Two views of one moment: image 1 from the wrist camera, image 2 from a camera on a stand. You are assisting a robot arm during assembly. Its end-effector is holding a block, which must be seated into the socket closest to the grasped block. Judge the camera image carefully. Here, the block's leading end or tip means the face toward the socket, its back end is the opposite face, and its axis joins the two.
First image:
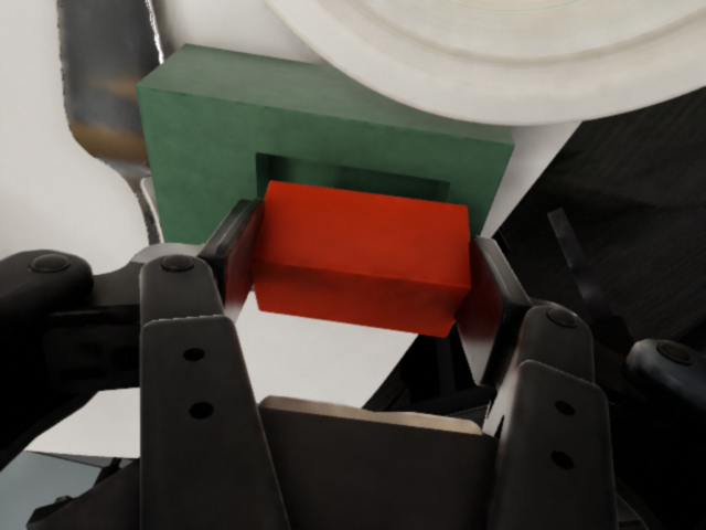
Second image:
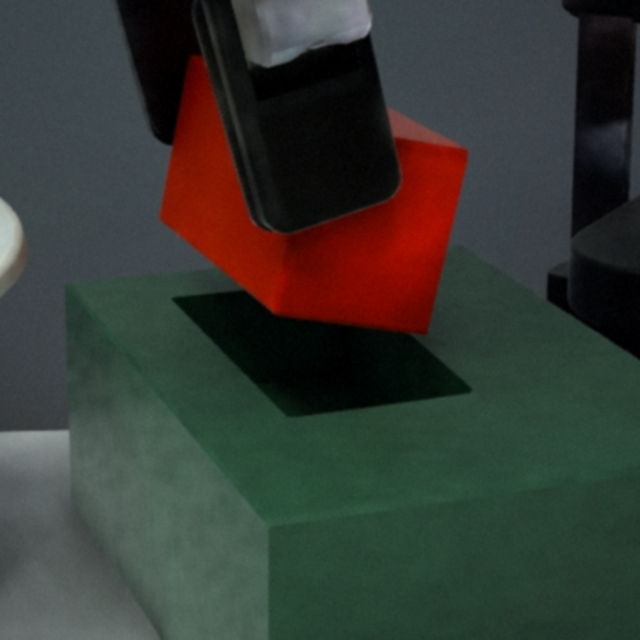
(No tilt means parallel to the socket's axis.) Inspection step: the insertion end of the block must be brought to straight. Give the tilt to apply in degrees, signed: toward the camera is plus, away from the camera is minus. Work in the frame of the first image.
-13°
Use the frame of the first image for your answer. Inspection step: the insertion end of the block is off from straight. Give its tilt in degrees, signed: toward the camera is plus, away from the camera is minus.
13°
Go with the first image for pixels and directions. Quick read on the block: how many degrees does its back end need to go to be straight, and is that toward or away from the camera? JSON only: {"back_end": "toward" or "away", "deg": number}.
{"back_end": "toward", "deg": 13}
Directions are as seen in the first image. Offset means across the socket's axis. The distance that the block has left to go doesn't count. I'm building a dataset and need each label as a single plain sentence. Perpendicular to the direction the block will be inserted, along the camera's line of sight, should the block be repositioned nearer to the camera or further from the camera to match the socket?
It should be repositioned further from the camera.
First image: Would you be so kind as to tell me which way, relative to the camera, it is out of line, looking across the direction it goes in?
Toward the camera
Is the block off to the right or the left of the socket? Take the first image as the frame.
It's off to the right.
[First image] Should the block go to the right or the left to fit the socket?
It should go to the left.
